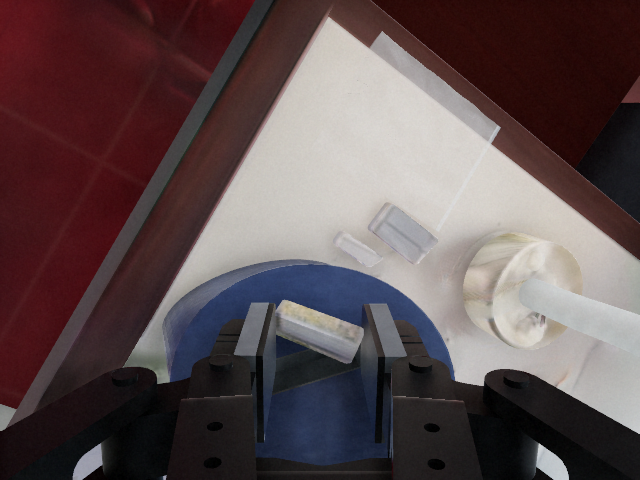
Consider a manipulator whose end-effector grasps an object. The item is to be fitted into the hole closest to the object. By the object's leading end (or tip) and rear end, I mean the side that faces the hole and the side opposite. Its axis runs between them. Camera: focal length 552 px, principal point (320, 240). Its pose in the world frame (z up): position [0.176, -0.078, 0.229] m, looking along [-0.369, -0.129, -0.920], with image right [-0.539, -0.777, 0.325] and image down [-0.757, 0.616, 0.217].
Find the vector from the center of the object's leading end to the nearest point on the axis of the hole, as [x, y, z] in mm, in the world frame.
[0.0, 0.1, 0.1]
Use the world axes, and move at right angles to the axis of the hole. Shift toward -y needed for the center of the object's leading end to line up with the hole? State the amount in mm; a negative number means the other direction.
0
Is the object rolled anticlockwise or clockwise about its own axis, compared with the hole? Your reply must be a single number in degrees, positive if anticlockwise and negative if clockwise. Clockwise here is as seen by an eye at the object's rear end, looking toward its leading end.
-44.1
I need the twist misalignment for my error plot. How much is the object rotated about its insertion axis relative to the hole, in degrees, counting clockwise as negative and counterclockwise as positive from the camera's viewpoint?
-44.1°
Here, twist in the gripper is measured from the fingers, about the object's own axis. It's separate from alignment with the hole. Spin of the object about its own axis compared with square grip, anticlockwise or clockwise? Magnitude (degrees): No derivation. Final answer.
Clockwise, 23.6°
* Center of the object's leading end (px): (315, 343)
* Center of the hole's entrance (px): (314, 364)
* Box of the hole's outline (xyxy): [260, 337, 366, 393]
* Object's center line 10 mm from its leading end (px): (316, 322)
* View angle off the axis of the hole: 33.5°
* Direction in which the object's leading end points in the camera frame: [-0.04, 0.72, 0.69]
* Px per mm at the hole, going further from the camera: 2.8
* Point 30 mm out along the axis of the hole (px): (317, 302)
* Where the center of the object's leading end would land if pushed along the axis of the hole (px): (314, 364)
